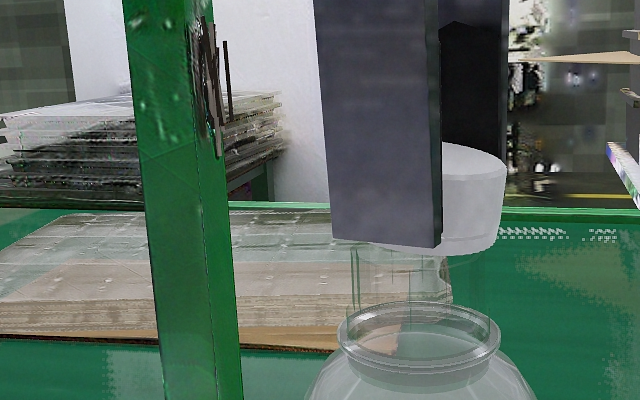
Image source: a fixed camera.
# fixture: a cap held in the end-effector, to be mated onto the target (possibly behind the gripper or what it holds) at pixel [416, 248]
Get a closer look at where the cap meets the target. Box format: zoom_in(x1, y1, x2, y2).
zoom_in(310, 120, 540, 350)
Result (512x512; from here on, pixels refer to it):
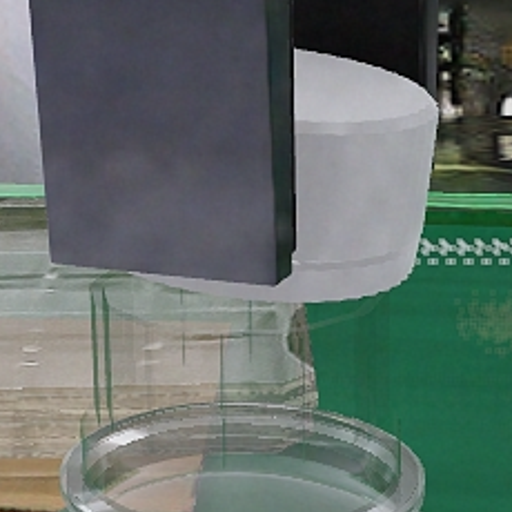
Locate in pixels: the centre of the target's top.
(236, 286)
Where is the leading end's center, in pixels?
(238, 238)
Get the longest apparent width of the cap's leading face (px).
350
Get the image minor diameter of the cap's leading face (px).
109
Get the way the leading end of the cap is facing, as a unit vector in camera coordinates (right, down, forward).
[-0.08, 0.95, 0.29]
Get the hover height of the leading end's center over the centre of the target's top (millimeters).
5.4
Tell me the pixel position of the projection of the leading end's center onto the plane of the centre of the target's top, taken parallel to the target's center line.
(239, 285)
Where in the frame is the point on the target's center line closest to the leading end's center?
(235, 240)
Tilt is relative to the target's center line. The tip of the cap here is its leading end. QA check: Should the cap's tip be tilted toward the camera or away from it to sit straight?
The tip should be tilted 3° toward the camera.
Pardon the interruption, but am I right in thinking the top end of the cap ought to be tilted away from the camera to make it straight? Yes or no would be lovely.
Yes
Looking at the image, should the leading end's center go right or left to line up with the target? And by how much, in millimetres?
0.3 mm left
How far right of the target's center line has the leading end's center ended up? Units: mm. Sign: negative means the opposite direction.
0.3
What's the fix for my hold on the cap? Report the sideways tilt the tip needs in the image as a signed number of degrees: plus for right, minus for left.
8°
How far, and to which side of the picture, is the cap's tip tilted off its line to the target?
8° to the left
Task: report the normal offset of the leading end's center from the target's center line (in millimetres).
0.5
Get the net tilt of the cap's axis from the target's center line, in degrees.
8
